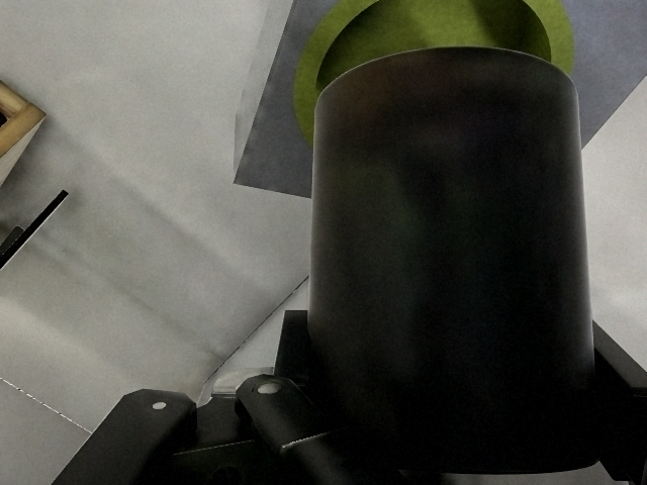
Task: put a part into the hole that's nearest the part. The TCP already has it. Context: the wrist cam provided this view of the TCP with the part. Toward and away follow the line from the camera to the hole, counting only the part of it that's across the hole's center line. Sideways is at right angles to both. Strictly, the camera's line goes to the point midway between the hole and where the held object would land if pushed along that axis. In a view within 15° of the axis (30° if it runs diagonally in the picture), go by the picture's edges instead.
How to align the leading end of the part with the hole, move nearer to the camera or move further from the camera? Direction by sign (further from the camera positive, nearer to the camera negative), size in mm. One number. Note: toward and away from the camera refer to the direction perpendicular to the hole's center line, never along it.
8.1
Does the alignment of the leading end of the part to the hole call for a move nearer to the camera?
No
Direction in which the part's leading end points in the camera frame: [0.02, -0.98, 0.18]
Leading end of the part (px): (441, 103)
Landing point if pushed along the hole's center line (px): (430, 67)
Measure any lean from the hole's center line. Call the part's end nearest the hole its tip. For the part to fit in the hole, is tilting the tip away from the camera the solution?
Yes
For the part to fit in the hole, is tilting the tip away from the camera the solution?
Yes
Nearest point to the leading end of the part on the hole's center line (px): (441, 128)
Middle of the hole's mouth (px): (431, 92)
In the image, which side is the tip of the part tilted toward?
Right
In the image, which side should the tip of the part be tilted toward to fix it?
Left
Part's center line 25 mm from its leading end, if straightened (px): (461, 173)
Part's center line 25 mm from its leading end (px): (442, 200)
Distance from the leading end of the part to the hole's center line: 8.2 mm
